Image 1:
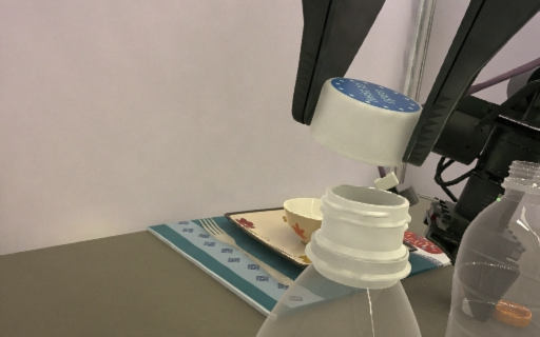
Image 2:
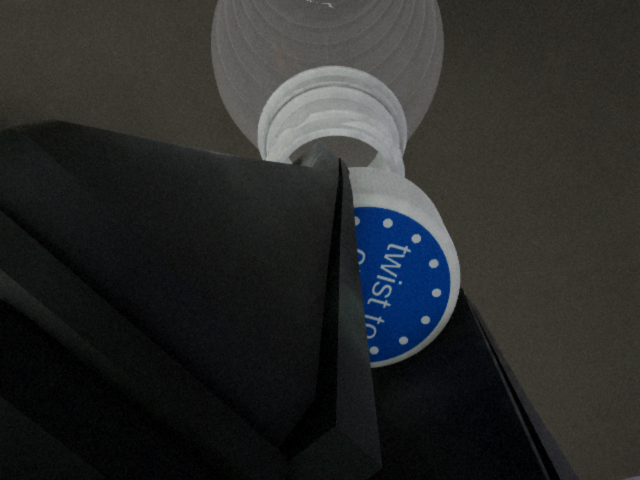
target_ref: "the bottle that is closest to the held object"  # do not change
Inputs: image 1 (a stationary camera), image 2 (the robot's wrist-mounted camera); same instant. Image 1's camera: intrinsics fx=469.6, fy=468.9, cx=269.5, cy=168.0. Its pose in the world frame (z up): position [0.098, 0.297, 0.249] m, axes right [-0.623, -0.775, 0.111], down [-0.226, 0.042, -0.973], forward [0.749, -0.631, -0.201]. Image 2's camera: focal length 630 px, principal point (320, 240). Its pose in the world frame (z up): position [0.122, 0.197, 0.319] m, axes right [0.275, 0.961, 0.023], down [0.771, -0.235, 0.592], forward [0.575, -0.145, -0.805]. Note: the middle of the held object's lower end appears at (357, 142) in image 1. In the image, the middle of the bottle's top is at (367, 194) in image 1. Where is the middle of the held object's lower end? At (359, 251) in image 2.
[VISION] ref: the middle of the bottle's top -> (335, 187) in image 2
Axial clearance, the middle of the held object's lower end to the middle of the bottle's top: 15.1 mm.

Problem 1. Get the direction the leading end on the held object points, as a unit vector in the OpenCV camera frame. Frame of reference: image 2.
[0.00, -0.35, 0.94]
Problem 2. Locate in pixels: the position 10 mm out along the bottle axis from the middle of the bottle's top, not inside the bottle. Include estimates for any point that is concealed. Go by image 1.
(372, 162)
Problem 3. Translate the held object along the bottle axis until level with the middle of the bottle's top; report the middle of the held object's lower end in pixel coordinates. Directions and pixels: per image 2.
(353, 204)
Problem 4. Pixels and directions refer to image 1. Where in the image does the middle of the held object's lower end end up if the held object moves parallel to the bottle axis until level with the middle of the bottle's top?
(350, 191)
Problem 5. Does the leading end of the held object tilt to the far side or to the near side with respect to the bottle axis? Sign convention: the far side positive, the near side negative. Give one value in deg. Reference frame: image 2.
15.8
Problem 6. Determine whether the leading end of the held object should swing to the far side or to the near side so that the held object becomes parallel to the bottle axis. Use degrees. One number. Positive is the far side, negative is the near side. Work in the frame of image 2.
-15.8
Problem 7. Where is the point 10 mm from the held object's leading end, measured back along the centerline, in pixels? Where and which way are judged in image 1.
(368, 111)
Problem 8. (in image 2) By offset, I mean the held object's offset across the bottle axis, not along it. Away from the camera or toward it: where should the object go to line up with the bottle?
Toward it
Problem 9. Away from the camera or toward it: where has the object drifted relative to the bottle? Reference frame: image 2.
Away from it
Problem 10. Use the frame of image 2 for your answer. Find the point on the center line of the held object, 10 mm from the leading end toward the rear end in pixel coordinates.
(362, 273)
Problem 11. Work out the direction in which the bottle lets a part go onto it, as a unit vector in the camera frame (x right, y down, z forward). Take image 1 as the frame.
[-0.11, 0.97, 0.20]
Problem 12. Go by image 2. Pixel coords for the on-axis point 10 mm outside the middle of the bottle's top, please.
(337, 217)
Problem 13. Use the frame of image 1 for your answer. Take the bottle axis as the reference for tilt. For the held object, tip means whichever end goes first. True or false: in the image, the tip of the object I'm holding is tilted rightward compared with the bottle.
False
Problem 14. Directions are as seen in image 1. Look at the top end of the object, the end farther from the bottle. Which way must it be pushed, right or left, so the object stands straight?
Left
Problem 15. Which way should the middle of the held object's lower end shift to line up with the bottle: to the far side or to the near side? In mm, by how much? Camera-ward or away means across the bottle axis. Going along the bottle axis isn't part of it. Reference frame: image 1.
0.9 mm to the near side
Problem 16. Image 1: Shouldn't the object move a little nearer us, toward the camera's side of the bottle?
Yes
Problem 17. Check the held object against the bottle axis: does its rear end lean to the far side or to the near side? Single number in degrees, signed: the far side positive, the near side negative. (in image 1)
-12.1
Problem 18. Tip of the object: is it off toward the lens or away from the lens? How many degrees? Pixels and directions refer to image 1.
Away from the lens, 12.1°
